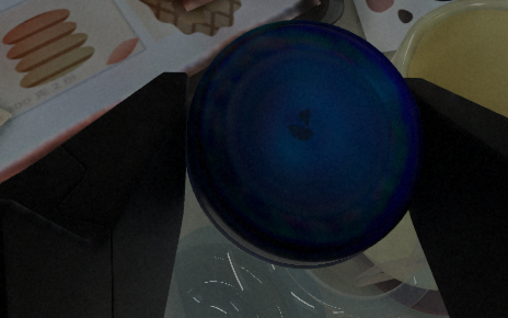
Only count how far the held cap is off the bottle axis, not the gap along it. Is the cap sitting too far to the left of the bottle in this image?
Yes
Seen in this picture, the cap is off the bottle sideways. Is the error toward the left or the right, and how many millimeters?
Toward the left, 18.8 mm
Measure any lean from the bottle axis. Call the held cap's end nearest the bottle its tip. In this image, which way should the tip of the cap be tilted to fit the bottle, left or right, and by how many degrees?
Left, 7 degrees
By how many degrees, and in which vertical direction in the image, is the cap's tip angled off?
10° up
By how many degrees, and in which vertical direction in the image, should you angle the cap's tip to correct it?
10° down
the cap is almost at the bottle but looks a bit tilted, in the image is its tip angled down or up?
its tip is angled up.
